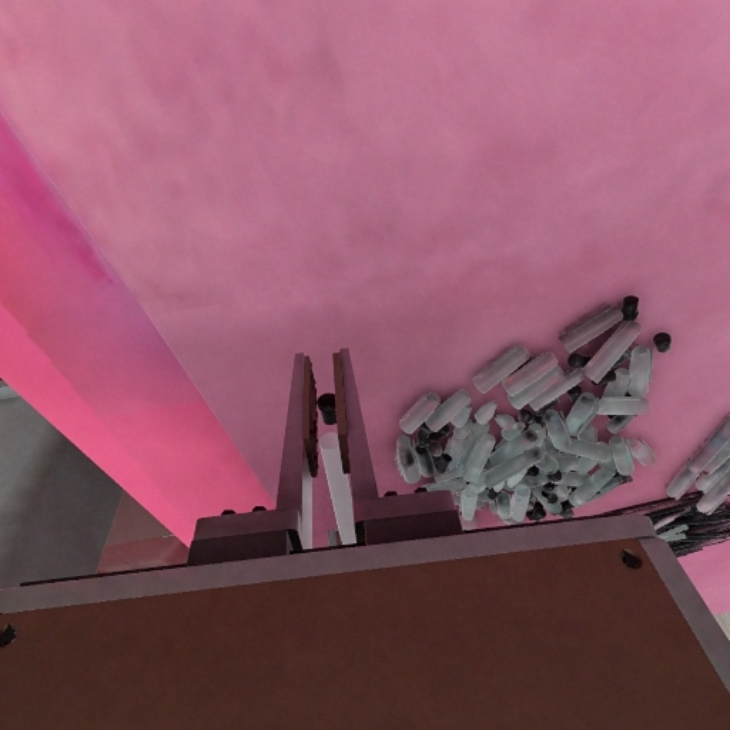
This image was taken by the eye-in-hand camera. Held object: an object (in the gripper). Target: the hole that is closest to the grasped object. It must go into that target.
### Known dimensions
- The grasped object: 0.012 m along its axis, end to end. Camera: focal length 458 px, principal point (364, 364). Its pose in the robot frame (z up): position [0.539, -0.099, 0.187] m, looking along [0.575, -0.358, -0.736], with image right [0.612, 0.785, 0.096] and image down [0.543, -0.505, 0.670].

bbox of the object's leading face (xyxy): [322, 412, 339, 425]
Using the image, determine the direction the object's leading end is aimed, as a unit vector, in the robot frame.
[0.83, -0.56, 0.03]
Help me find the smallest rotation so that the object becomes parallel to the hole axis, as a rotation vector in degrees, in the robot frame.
[0, 0, 0]
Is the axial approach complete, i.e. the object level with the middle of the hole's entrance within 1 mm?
no
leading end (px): (331, 419)
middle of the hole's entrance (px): (330, 440)
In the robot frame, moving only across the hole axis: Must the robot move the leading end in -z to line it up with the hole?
no
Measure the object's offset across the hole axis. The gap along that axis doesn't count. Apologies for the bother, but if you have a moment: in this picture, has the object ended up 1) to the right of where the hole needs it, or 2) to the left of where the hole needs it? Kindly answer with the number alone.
1
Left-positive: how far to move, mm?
2.1 mm
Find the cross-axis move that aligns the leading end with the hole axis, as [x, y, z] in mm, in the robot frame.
[-1.1, -1.5, 2.5]
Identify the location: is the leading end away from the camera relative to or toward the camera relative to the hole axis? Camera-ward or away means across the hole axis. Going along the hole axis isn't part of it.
away
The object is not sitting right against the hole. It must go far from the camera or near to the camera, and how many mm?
Near to the camera, by 2.2 mm.
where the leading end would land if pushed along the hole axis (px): (334, 435)
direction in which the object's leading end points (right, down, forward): [0.07, 0.75, 0.66]
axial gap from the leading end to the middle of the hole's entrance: 10.8 mm
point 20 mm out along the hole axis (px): (323, 408)
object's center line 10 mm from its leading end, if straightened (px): (327, 402)
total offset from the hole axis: 3.1 mm
